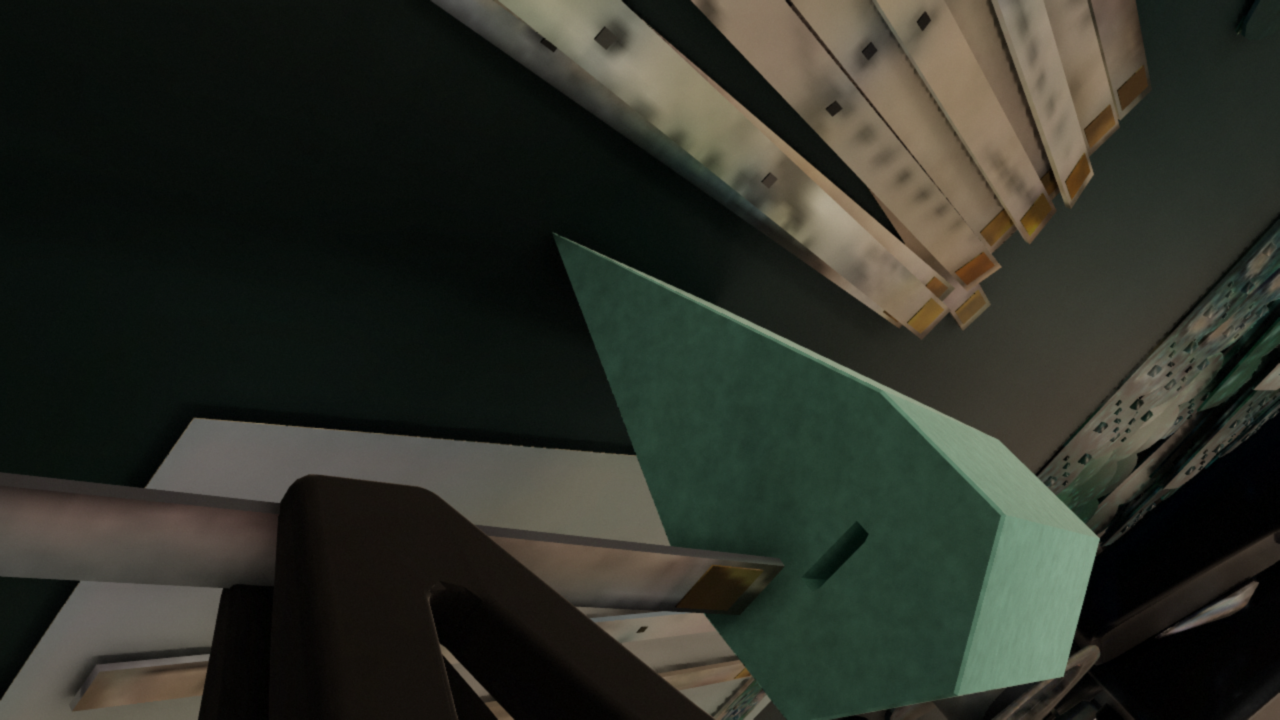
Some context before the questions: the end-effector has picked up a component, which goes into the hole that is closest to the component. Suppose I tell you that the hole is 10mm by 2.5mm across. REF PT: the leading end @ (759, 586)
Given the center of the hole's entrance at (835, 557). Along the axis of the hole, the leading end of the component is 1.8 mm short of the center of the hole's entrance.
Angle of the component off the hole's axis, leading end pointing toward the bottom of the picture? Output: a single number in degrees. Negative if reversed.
1
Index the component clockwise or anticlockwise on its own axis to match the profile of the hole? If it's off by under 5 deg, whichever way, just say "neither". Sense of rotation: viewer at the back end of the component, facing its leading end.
neither
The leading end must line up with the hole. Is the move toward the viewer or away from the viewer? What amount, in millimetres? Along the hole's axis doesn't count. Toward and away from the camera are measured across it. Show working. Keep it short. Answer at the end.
Leading end at (759, 586), hole at (835, 557)
Gap along the axis ≈ 1.8 mm
Pushed straight in, it lands at (765, 587)
Its miss has a component of 68.0 px away from the viewer
Scale that way ≈ 7.55 px/mm
Offset = 68.0 / 7.55 = 9.0 mm
Answer: 9.0 mm toward
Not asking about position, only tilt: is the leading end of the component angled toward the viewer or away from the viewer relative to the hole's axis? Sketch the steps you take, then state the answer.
If it were straight, the component would be seen about 26° from end-on
It's seen about 37° from end-on
Its back end leans 37 - 26 = 11° away from the viewer, so its leading end points toward the viewer
Answer: toward
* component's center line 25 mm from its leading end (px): (618, 575)
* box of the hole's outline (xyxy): [800, 520, 870, 593]
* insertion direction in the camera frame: [0.52, 0.17, 0.84]
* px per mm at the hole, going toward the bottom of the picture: 8.4
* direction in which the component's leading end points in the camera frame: [0.68, 0.18, 0.72]
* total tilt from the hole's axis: 11 deg
